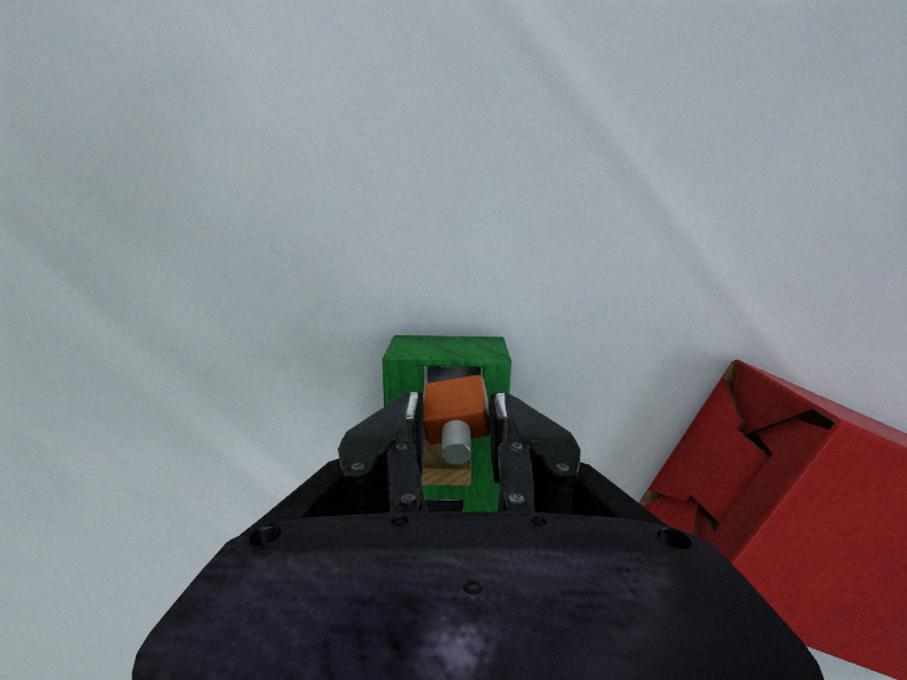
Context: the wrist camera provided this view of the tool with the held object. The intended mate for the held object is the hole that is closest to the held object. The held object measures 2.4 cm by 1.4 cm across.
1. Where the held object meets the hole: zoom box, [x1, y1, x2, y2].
[380, 290, 570, 480]
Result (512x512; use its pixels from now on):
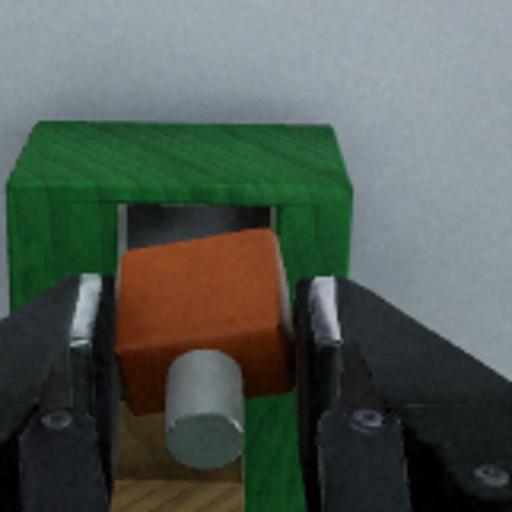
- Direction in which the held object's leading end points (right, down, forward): [0.00, -0.50, 0.87]
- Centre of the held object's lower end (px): (203, 268)
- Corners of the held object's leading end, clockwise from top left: (119, 247), (271, 221), (286, 290), (139, 314)
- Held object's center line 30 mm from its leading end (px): (204, 408)
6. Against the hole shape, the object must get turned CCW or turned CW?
CW
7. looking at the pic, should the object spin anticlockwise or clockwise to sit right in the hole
clockwise
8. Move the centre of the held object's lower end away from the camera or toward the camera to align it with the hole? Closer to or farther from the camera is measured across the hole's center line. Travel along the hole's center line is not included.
Away
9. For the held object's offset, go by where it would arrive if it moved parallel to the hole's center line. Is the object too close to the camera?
Yes.
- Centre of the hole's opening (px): (196, 252)
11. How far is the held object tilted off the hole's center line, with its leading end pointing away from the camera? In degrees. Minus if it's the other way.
-13
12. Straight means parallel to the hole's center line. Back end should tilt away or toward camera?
toward
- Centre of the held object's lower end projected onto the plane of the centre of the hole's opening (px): (204, 229)
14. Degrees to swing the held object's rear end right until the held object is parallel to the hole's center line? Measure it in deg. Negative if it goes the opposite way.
-1
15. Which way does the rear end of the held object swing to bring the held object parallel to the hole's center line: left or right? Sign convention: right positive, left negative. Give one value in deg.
-1
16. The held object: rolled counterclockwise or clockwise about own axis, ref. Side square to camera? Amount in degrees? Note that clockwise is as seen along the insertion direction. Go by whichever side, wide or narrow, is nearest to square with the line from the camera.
Counterclockwise, 11°
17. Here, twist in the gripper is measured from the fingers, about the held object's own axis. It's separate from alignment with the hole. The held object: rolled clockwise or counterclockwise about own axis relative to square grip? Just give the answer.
Counterclockwise
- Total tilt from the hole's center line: 13°
